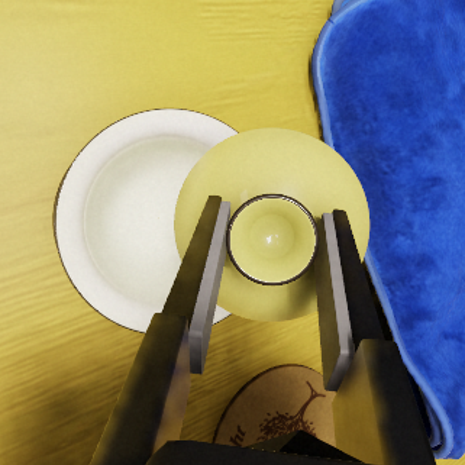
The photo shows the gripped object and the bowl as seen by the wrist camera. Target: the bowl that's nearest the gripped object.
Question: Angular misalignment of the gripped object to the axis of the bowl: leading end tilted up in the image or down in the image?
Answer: up
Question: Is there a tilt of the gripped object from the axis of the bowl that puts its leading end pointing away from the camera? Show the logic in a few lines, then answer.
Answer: Leading end at (270, 226)
30 mm back along its center line: (272, 239)
If it were straight, that would be at (316, 229)
The difference has a component of 37.2 px towards the camera
At about 2.75 px/mm, that's 37.2 / 2.75 = 13.5 mm
Its rear end leans asin(13.5 / 30) = 27° that way, so its leading end points away from the camera
So: yes
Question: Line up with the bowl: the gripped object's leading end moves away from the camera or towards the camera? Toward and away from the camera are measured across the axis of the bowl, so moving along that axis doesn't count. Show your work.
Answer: Leading end at (270, 226), bowl at (182, 220)
Gap along the axis ≈ 18.8 mm
Pushed straight in, it lands at (249, 224)
Its miss has a component of 67.0 px away from the camera
Scale that way ≈ 2.24 px/mm
Offset = 67.0 / 2.24 = 29.9 mm
So: towards
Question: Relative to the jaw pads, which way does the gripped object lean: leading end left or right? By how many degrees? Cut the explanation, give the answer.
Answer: right, 1 deg
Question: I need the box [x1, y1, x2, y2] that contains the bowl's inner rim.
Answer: [62, 115, 276, 330]
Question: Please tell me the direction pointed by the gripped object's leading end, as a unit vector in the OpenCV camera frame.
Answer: [0.05, -0.07, 1.00]
